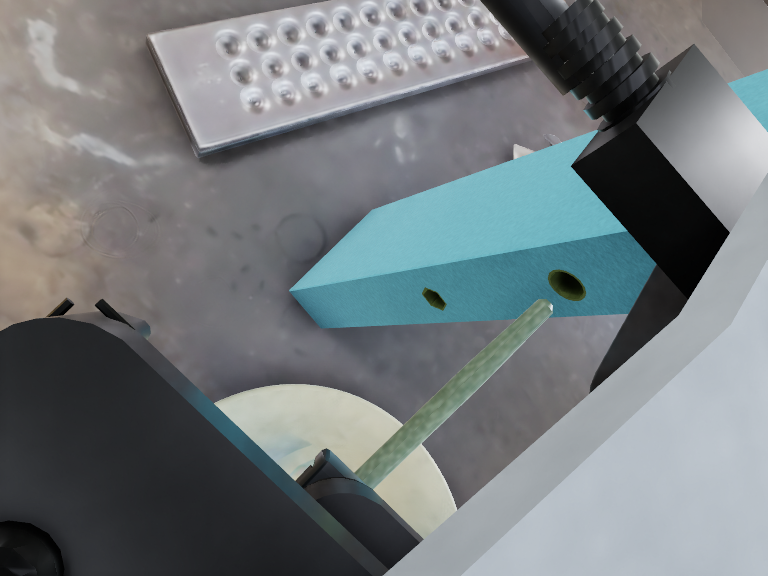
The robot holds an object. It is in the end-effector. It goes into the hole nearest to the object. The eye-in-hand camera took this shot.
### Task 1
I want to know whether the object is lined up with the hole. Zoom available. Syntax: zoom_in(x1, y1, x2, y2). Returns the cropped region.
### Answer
zoom_in(470, 250, 620, 400)
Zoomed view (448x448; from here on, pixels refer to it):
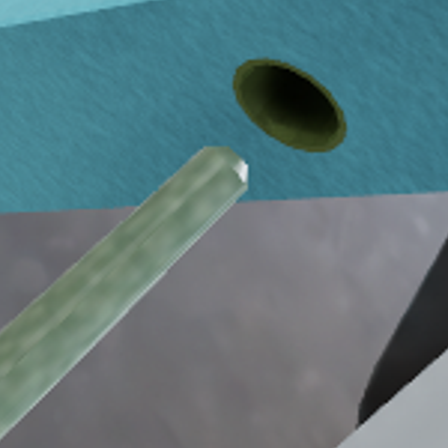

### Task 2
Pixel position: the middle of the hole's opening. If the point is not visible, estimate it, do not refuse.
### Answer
(288, 106)

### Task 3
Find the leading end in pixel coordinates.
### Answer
(236, 156)

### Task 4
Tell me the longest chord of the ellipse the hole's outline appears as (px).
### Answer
113

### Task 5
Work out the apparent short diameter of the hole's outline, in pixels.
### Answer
64

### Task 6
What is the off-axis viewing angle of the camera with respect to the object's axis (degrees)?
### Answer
81.8

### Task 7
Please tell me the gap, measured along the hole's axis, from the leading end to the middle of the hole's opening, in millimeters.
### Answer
5

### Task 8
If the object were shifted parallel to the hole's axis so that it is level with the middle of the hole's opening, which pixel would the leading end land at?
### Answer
(277, 104)

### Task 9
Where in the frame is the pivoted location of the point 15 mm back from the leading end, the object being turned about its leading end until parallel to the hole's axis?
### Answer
(117, 312)

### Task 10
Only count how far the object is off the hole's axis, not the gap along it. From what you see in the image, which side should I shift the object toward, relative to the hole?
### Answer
The right

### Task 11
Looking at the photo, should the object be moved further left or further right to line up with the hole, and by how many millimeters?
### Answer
Further right, 1 mm

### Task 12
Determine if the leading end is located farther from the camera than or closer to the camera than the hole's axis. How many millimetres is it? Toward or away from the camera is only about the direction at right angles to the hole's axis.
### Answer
1 mm farther

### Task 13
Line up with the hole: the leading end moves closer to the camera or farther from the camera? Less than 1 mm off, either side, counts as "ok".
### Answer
ok

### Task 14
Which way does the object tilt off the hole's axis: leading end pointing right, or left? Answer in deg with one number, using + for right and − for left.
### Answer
8.5

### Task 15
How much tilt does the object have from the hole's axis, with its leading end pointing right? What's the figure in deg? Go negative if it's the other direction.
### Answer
8.5

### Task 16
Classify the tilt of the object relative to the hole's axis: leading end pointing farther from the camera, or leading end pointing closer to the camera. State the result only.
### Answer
Closer

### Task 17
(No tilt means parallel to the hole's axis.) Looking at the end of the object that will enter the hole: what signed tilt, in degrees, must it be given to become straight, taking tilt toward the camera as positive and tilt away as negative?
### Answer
-24.9°

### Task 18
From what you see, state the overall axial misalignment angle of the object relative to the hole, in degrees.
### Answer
26.2
